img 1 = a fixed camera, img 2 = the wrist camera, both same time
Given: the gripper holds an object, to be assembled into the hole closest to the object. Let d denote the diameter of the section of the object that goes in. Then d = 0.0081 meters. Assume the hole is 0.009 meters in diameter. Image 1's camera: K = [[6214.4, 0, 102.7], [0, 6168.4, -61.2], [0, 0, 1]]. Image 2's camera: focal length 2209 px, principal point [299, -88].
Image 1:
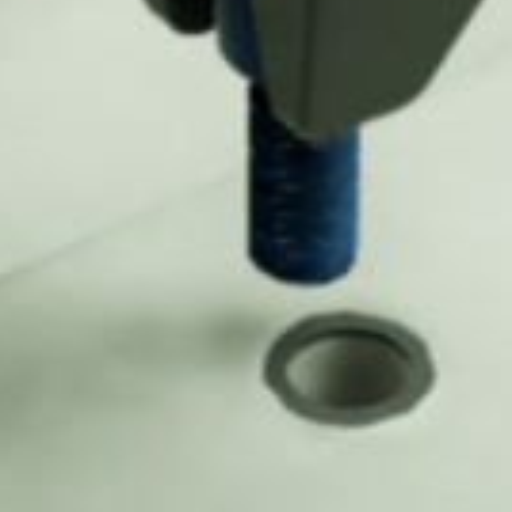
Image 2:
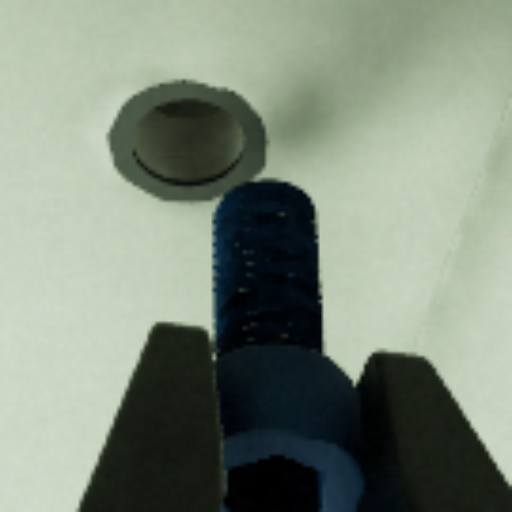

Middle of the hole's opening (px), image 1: [349, 368]
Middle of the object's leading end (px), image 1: [302, 255]
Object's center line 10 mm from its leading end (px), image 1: [303, 150]
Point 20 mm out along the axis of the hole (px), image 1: [349, 159]
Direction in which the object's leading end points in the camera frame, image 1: [0.01, 0.80, 0.59]
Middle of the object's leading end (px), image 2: [264, 213]
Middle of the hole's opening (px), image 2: [188, 143]
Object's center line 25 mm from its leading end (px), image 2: [272, 458]
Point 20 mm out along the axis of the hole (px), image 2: [186, 319]
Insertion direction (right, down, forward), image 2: [-0.04, -0.56, 0.83]
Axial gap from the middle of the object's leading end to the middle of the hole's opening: 6.5 mm
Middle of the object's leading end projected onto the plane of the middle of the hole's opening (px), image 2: [262, 159]
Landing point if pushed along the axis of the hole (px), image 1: [303, 322]
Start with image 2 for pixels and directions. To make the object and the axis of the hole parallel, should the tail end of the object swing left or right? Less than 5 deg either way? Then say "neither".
neither
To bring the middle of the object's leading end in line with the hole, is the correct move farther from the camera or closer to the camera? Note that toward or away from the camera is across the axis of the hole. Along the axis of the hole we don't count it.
Closer
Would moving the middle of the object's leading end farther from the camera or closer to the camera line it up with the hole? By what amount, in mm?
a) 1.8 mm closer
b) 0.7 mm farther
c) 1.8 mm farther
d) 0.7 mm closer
a
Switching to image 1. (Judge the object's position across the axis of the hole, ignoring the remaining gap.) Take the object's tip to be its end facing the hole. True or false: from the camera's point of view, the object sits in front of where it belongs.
False
